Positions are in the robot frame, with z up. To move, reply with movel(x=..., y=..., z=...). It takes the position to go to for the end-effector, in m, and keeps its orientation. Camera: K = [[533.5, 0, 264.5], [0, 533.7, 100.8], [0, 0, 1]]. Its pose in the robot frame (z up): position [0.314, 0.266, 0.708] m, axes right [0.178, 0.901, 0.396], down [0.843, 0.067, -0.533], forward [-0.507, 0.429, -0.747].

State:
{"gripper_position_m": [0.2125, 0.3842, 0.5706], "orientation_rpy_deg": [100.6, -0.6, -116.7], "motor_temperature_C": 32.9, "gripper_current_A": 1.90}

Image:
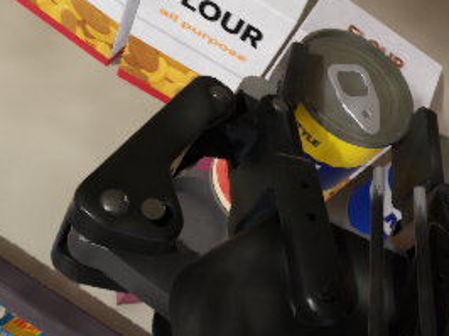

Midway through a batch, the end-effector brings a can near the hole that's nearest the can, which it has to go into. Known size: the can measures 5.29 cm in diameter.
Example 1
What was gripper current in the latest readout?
1.90 A
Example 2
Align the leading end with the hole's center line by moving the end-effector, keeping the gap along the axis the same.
movel(x=0.2035, y=0.3716, z=0.5706)
